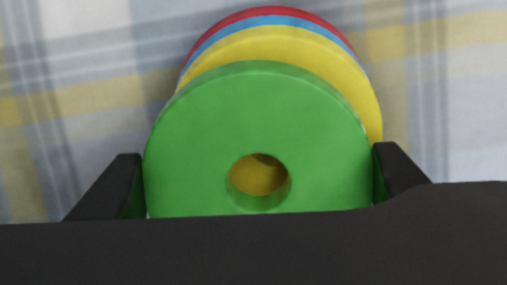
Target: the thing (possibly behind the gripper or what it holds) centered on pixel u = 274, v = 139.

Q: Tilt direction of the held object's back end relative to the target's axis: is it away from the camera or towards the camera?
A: towards
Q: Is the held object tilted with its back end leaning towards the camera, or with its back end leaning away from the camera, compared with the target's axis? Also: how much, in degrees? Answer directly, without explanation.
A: 3° towards
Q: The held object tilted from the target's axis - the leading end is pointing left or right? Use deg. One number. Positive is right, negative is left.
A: 0
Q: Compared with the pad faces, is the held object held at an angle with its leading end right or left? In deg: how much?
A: 0°
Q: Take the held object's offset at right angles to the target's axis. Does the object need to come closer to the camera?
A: Yes.
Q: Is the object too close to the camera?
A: No.
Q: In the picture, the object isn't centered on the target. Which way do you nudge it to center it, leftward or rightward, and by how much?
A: Rightward, 3.5 mm
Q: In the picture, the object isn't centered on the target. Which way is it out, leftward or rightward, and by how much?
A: Leftward, 3.5 mm
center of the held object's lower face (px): x=258, y=167
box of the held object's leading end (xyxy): [146, 58, 370, 265]
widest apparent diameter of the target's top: 218 px
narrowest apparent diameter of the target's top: 198 px
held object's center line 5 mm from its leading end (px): x=258, y=177
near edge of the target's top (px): x=272, y=33
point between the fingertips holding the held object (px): x=249, y=168
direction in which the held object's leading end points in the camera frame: [0.00, -0.34, 0.94]
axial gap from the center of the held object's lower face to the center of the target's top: 0.66 cm
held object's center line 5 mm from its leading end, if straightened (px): x=258, y=178
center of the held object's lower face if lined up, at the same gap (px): x=275, y=153
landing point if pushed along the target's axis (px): x=258, y=153
